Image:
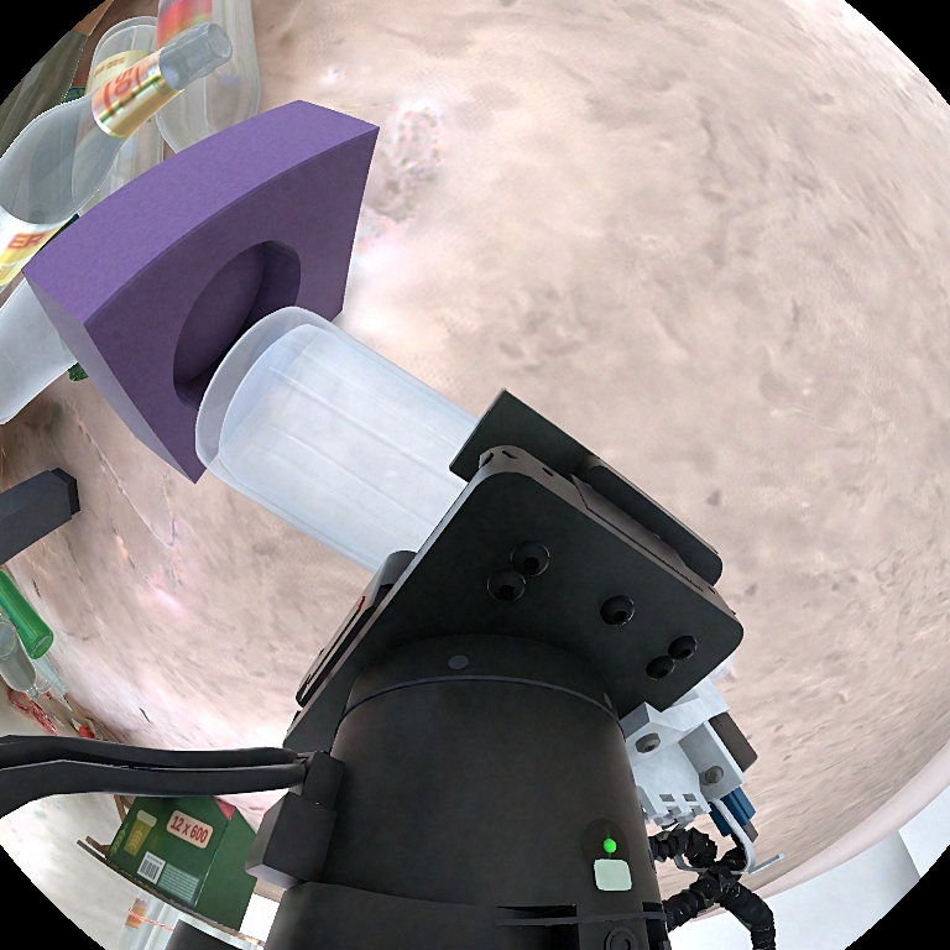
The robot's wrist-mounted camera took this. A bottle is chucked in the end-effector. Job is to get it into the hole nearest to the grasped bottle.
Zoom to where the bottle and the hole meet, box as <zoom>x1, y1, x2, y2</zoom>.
<zoom>90, 30, 620, 560</zoom>
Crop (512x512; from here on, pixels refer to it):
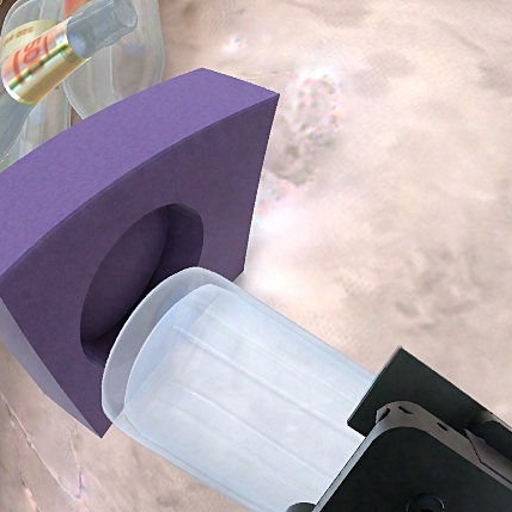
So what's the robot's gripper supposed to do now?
Swing the bottle's tail end 4° to the near side, pivoting on its leading end. Move the bottle 0.0162 m toward the top of the picture and 0.0030 m to the near side. Then guide it straight in.
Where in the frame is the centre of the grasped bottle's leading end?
[152, 340]
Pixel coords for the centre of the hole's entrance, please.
[147, 288]
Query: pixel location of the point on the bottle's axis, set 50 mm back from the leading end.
[255, 407]
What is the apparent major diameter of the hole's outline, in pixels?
186 px
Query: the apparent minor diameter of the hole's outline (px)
88 px
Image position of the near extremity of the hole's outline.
[105, 255]
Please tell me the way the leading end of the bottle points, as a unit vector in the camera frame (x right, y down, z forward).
[-0.82, -0.53, -0.21]
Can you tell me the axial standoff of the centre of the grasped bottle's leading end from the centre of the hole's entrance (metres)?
0.0138 m
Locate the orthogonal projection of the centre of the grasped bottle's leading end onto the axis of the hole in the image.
[172, 303]
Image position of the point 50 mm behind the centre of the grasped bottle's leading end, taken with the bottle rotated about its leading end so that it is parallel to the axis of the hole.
[254, 405]
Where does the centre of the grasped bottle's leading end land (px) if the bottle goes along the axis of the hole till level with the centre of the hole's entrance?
[128, 324]
